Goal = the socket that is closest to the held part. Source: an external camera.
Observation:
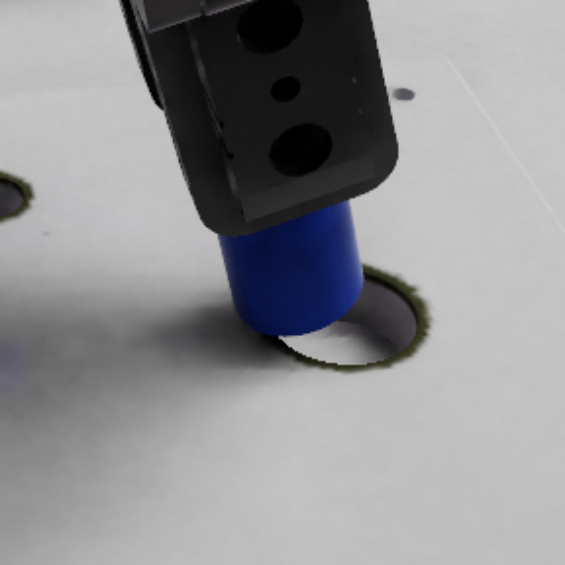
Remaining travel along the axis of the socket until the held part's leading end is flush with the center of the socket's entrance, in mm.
4.7 mm
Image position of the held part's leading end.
x=299, y=291
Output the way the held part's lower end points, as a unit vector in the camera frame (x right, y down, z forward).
[0.17, 0.77, 0.61]
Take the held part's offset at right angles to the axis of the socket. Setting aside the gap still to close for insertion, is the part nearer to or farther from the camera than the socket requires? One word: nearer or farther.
nearer
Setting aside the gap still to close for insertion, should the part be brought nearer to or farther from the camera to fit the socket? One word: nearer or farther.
farther
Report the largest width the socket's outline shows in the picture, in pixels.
151
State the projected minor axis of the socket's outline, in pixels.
93
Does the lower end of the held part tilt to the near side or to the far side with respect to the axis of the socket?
far side
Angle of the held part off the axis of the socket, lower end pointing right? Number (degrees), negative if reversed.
12
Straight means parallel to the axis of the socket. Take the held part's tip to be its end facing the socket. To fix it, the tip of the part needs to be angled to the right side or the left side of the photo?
It needs to be angled to the left side.
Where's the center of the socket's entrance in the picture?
x=342, y=314
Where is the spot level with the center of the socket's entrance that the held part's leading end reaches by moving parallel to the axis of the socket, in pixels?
x=296, y=322
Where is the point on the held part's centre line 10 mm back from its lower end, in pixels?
x=286, y=230
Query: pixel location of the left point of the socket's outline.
x=267, y=307
